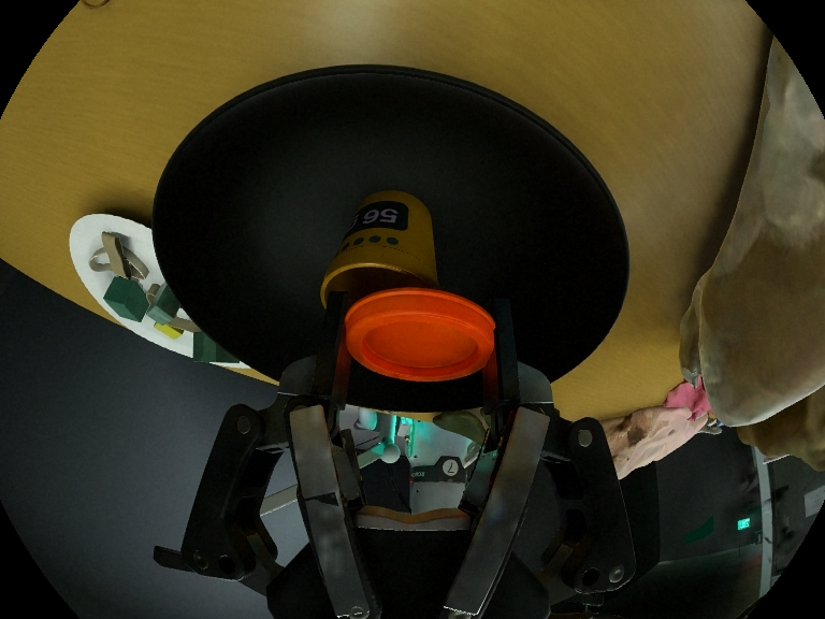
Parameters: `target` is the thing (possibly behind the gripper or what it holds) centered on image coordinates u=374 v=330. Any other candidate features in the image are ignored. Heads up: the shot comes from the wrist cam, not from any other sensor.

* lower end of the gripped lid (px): (420, 333)
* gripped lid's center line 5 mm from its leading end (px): (419, 345)
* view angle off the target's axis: 60°
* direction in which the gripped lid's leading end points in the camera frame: [0.07, -0.81, 0.58]
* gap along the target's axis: 1 mm
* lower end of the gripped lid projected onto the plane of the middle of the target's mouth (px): (420, 330)
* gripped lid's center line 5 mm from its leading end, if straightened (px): (419, 346)
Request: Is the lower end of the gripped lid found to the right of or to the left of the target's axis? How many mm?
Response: right, 16 mm
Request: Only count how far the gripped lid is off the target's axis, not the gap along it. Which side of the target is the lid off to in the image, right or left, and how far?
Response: Right, 16 mm
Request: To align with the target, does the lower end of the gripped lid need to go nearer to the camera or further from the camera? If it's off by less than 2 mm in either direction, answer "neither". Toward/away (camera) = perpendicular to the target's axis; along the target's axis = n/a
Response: further
